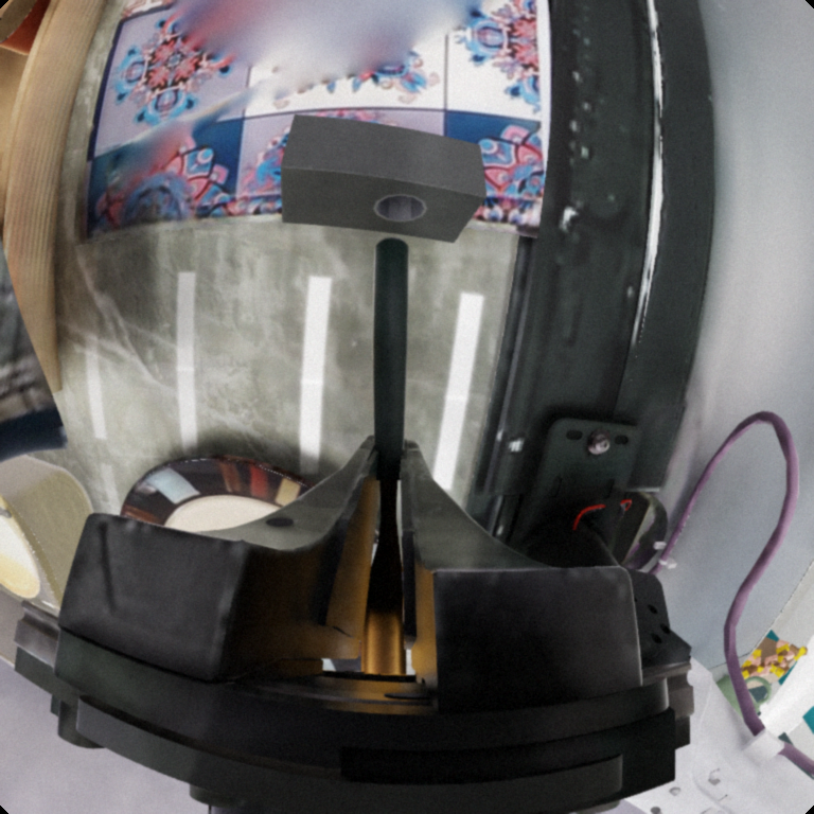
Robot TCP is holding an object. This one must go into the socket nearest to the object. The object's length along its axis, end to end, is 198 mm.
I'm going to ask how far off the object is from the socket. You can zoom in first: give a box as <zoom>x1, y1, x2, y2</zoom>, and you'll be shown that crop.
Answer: <zoom>290, 160, 490, 360</zoom>
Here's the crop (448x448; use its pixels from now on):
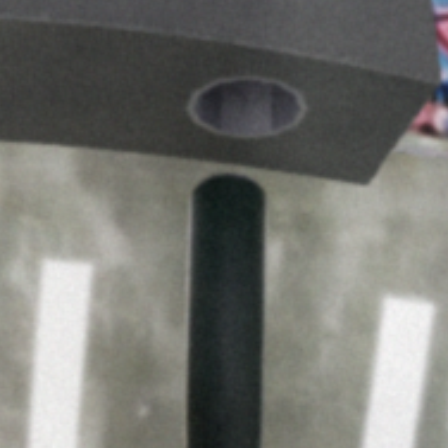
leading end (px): (229, 182)
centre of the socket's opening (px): (246, 108)
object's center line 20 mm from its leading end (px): (226, 282)
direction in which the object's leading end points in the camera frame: [0.01, -0.99, 0.16]
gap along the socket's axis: 8.5 mm
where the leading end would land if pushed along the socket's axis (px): (230, 143)
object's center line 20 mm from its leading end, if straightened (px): (226, 282)
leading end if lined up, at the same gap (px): (246, 147)
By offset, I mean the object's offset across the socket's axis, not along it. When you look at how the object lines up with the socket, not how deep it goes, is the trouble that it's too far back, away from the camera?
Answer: Yes
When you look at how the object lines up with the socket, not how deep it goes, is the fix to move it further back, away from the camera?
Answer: No
